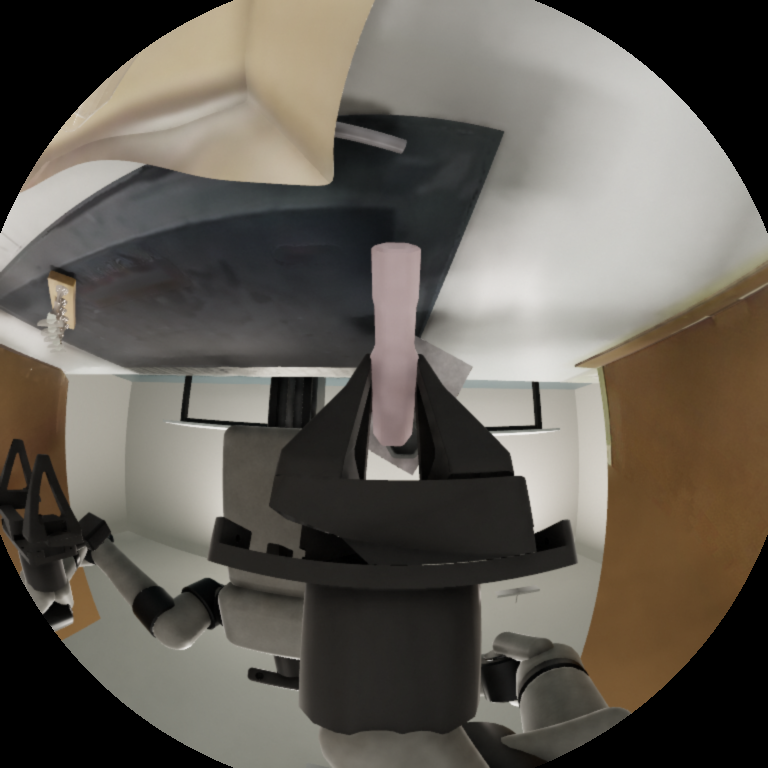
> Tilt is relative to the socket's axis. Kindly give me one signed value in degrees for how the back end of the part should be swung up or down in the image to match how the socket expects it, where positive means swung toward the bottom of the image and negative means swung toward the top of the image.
+40°

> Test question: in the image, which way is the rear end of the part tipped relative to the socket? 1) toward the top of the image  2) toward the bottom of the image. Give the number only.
1

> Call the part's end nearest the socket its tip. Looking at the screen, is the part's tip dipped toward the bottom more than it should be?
Yes

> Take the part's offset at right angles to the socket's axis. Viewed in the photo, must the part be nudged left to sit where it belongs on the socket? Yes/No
No

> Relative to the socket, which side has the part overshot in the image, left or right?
Left

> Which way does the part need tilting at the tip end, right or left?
Right

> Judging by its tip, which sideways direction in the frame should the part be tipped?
Right

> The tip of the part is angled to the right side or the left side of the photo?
It is angled to the left side.

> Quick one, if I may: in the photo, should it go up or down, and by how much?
Down, 1.7 mm
